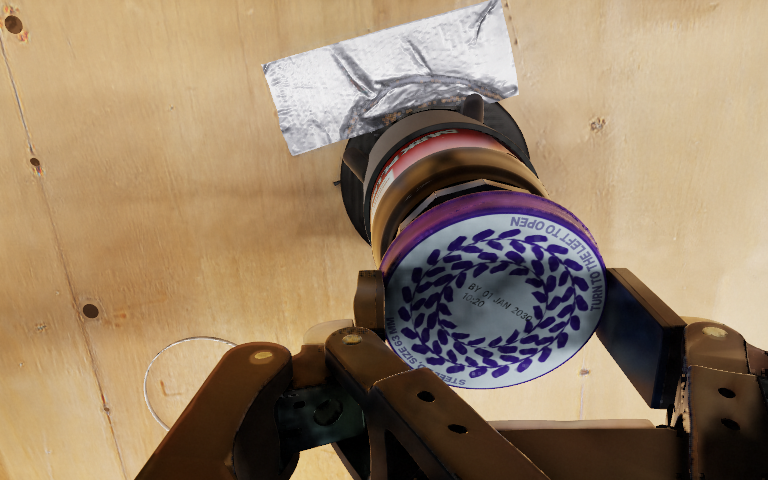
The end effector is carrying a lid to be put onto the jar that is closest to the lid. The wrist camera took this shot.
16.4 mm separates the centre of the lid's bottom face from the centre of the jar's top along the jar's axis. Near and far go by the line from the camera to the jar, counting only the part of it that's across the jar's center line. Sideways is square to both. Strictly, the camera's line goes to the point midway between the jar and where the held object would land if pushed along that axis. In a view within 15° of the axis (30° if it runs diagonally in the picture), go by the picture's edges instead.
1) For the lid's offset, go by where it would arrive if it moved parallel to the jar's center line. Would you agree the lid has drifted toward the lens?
Yes

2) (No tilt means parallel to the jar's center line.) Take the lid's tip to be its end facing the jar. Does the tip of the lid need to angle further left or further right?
Further left

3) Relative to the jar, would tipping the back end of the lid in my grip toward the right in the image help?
Yes

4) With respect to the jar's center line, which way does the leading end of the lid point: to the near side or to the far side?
Near side

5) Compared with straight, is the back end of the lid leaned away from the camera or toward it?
Away from the camera
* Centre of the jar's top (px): (481, 275)
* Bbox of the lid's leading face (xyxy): [375, 189, 601, 371]
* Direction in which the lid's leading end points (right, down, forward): [-0.02, -0.53, 0.85]
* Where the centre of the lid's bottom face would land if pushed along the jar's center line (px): (477, 269)
